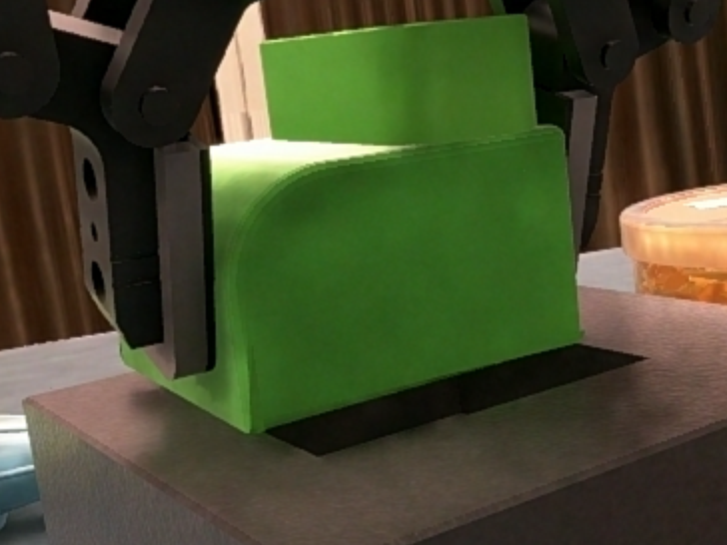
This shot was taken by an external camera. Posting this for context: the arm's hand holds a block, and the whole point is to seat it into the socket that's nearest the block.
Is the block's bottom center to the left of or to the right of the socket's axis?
Left

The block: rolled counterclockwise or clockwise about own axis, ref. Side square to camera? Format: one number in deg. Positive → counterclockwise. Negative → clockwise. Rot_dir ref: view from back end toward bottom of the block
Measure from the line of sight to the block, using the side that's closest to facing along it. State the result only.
25.4

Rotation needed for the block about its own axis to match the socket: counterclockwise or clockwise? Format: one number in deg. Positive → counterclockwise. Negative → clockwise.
1.2

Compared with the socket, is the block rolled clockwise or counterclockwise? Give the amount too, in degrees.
Clockwise, 1.2°

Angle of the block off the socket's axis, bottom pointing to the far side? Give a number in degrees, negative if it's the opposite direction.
1.7

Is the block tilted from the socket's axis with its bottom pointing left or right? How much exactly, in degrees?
Left, 0.5°
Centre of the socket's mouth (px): [400, 374]
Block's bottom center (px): [344, 352]
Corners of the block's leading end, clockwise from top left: [120, 362], [406, 296], [586, 341], [251, 436]
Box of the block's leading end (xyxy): [120, 296, 586, 436]
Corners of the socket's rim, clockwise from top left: [167, 389], [450, 318], [651, 357], [323, 459]
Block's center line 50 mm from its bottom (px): [309, 75]
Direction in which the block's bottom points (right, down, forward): [0.09, 0.97, 0.20]
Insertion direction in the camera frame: [0.11, 0.98, 0.18]

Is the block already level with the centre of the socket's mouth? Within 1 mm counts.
No
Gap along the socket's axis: 5 mm
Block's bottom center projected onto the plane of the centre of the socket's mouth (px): [348, 379]
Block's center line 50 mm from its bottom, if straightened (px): [306, 75]
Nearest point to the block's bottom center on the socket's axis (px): [396, 347]
